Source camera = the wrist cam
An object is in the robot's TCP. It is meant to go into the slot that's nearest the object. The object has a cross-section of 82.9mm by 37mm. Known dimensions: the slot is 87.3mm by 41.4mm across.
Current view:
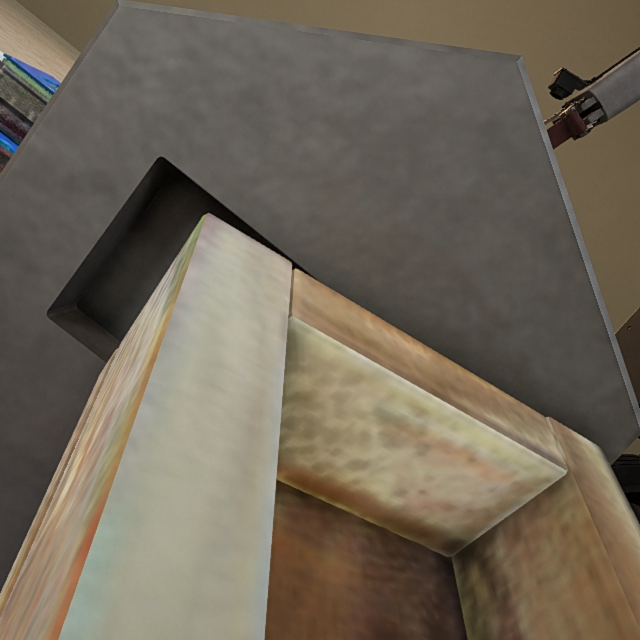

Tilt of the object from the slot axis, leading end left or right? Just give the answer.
left

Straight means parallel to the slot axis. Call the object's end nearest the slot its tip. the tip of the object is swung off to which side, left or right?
left

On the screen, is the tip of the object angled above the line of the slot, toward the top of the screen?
Yes

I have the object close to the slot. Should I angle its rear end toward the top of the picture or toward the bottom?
Top

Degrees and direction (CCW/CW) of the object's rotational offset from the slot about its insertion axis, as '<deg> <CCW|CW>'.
3 CCW

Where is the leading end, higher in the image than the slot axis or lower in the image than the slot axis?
lower

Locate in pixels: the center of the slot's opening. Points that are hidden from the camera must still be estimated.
(269, 369)

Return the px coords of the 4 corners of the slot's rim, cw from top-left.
(159, 153), (498, 424), (370, 566), (44, 315)

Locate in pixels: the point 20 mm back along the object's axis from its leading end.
(370, 505)

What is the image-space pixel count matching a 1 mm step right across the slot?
4.8

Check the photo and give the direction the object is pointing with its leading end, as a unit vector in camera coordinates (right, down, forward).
[0.00, -0.58, 0.82]

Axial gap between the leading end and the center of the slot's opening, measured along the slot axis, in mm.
19 mm

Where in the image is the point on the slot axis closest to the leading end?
(254, 393)

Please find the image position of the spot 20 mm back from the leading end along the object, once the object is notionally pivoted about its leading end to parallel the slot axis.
(364, 454)

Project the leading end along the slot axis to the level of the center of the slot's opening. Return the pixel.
(361, 384)
